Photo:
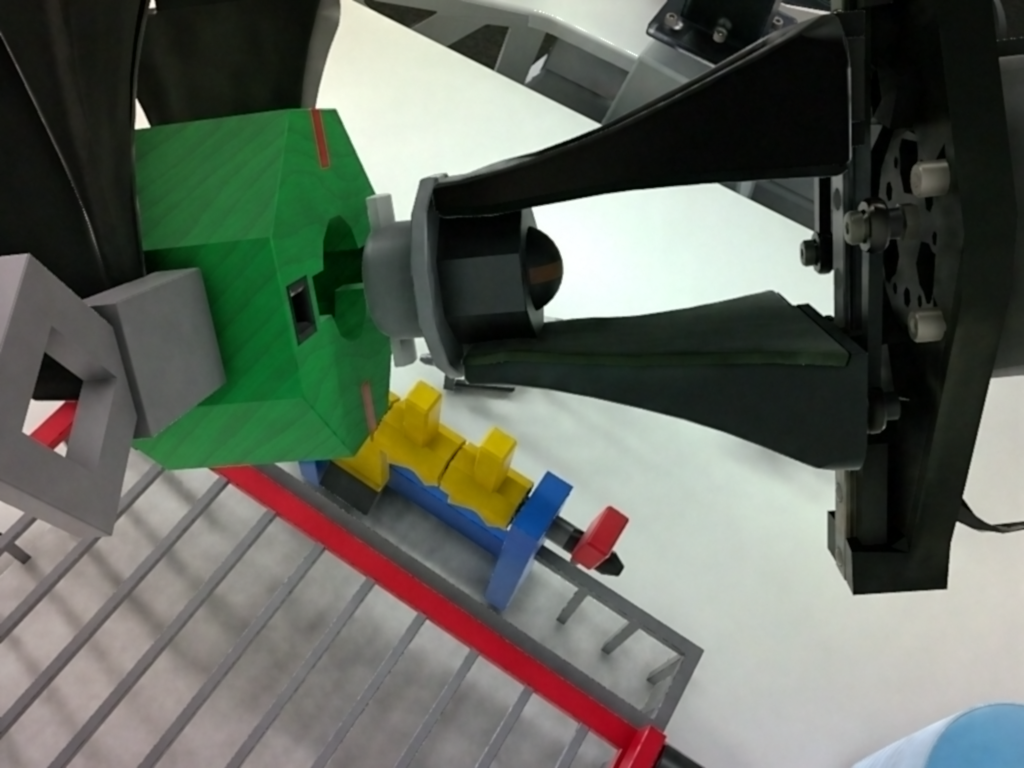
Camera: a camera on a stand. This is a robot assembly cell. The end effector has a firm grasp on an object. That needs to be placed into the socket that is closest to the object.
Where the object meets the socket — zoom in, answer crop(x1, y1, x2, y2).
crop(270, 50, 710, 490)
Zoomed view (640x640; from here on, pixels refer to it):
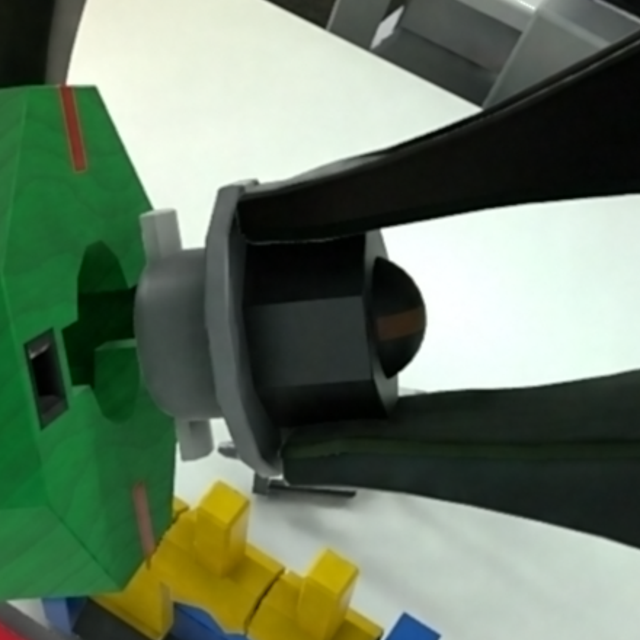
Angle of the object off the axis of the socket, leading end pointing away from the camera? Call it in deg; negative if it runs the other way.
+4
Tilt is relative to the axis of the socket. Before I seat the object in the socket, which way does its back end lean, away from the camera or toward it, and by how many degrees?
Toward the camera, by 4 degrees.
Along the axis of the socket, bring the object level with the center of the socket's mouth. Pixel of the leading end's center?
(121, 342)
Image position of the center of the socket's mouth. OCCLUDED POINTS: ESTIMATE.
(109, 333)
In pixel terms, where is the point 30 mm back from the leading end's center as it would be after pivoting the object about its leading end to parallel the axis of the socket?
(370, 317)
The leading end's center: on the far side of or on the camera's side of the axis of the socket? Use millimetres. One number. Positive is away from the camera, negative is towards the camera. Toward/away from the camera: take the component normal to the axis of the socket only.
+5.0
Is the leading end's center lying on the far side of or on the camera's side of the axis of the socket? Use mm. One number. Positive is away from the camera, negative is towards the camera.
+5.0
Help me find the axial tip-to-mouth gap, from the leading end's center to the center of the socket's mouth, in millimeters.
5.8 mm
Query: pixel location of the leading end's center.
(161, 338)
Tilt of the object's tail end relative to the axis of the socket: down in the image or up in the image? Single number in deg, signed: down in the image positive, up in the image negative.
0
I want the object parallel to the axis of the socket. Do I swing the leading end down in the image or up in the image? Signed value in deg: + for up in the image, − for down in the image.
0
